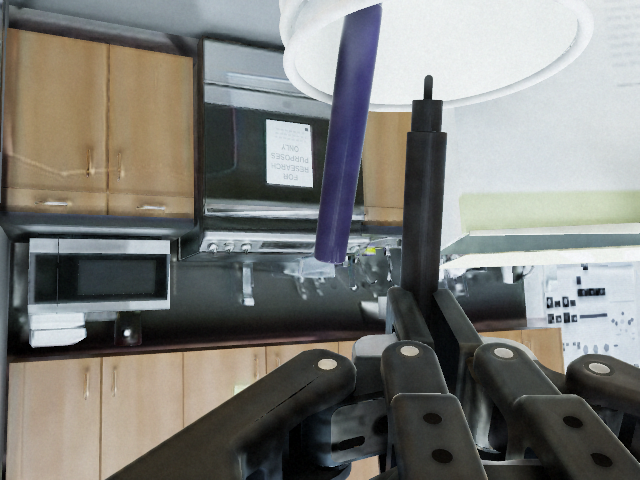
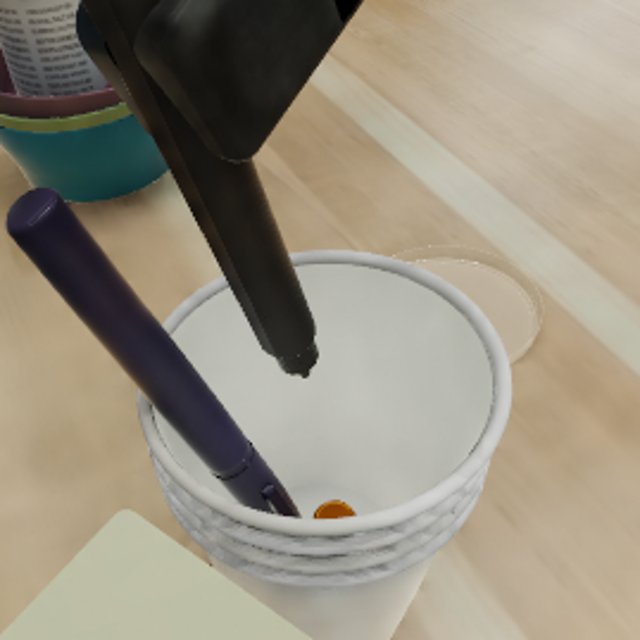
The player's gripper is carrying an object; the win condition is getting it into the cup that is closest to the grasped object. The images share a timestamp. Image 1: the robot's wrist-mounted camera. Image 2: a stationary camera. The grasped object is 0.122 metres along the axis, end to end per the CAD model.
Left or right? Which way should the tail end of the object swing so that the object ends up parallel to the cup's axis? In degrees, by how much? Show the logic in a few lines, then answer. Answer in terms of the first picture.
Leading end at (428, 74)
50 mm back along its center line: (419, 253)
If it were straight, that would be at (441, 256)
The difference has a component of 21.8 px left
At about 3.68 px/mm, that's 21.8 / 3.68 = 5.9 mm
Its tail end leans asin(5.9 / 50) = 7° that way, so its leading end points right
So: Right, 7°

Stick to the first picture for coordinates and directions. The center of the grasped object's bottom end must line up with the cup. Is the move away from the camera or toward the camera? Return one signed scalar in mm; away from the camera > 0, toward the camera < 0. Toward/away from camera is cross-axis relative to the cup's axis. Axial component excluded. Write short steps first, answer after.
The first picture: leading end at (428, 74), cup at (431, 63)
The second picture: leading end at (306, 375), cup at (317, 370)
Let g be the gap along the axis, d the offset away from the first picture's camera, and s the offset to the right in the first picture
s ≈ -0.9 mm
In the first picture it looks 2.8 mm out along the axis: 0.92 g + 0.39 d = 2.8
In the second picture it looks -1.1 mm out along the axis: 0.68 g - 0.66 d - 0.31 s = -1.1
Solving: g = 1.5 mm, d = 3.6 mm
So: -3.6

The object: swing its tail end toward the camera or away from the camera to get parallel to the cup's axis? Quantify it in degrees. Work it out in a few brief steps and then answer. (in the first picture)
If it were straight, the object would be seen about 68° from end-on
It's seen about 83° from end-on
Its tail end leans 83 - 68 = 15° away from the camera, so its leading end points toward the camera
So: Toward, 15°

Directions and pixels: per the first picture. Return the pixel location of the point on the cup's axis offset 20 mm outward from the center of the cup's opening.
(436, 136)

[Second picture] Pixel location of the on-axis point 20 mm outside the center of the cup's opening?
(317, 297)

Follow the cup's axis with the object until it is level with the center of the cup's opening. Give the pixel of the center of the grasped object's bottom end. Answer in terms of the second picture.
(306, 380)

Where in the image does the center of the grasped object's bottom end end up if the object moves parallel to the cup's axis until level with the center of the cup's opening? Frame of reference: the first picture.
(428, 69)
